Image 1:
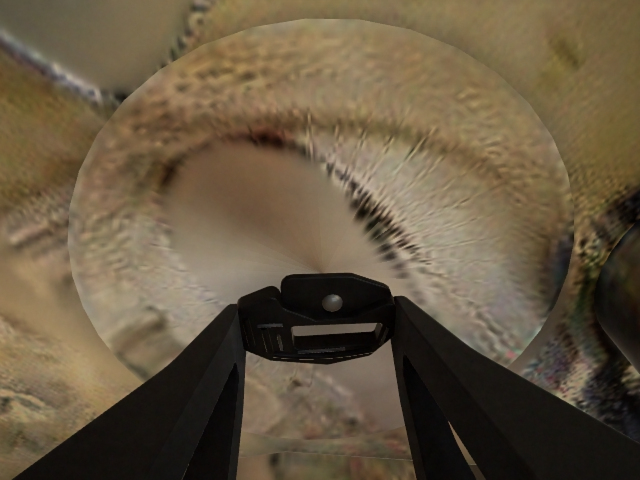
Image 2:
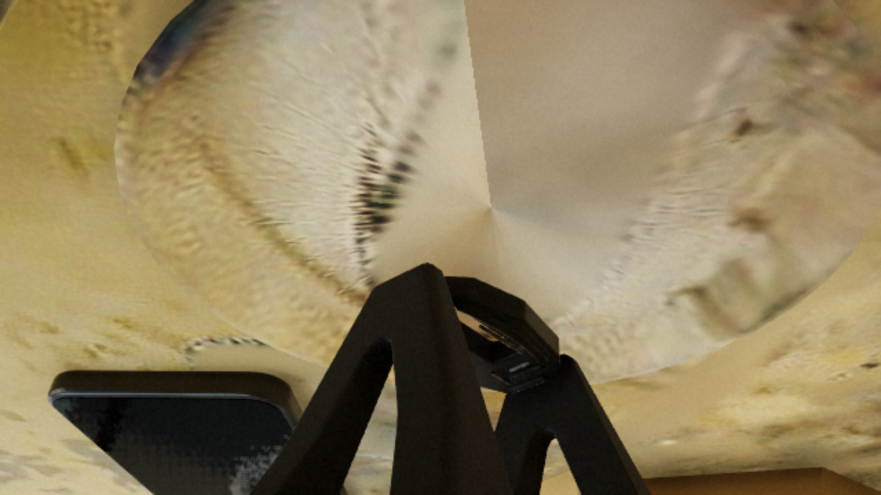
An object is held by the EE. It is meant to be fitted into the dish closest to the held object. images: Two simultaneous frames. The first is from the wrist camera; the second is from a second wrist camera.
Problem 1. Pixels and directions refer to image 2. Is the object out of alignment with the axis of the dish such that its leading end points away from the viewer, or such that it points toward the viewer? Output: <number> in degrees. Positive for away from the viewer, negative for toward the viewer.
0
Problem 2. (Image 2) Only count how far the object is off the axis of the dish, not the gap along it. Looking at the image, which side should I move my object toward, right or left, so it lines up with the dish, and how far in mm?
Right, 4 mm
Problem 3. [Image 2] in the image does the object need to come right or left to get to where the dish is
right
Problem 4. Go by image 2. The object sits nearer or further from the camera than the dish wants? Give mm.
Further, 5 mm.
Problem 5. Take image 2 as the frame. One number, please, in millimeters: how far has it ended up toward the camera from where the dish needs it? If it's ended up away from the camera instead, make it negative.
-5 mm
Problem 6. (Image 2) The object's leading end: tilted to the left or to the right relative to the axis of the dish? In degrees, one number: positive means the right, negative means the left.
0
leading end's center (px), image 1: (317, 314)
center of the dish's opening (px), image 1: (321, 289)
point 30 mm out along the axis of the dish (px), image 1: (327, 367)
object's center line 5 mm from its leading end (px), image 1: (318, 327)
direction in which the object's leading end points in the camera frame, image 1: [-0.05, -0.54, 0.84]
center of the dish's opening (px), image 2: (495, 234)
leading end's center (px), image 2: (474, 326)
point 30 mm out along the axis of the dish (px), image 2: (494, 368)
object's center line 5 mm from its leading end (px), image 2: (473, 349)
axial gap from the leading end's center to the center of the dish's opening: 18 mm
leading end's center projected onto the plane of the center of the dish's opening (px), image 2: (476, 250)
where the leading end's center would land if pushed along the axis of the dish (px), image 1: (314, 272)
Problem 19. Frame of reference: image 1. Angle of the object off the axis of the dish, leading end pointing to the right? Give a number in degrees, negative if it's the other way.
0
